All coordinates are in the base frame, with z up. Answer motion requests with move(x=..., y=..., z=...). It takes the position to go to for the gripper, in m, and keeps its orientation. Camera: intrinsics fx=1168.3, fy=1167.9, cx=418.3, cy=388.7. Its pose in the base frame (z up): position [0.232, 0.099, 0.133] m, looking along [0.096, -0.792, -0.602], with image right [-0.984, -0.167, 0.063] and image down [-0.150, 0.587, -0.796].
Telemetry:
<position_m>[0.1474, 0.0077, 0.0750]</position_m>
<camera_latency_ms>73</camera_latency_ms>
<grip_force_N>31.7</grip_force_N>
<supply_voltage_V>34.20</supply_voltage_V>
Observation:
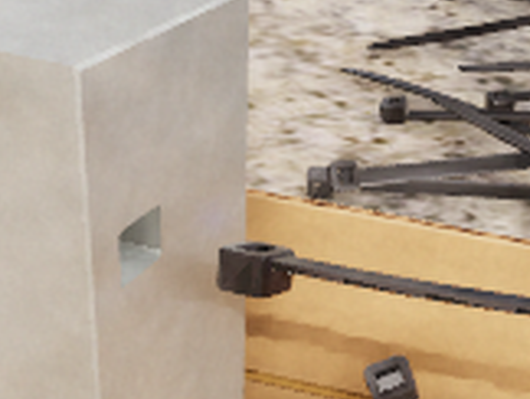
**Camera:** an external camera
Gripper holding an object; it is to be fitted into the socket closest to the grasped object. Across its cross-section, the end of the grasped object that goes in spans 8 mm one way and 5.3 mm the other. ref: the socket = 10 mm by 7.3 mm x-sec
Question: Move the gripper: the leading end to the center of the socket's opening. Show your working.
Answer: Now at [0.1474, 0.0077, 0.0750]
Move by [0.0112, -0.0015, -0.0001]
x: 0.1474 + 0.0112 = 0.1586
y: 0.0077 - 0.0015 = 0.0062
z: 0.0750 - 0.0001 = 0.0749
So: move(x=0.1586, y=0.0062, z=0.0749)

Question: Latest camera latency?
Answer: 73 ms
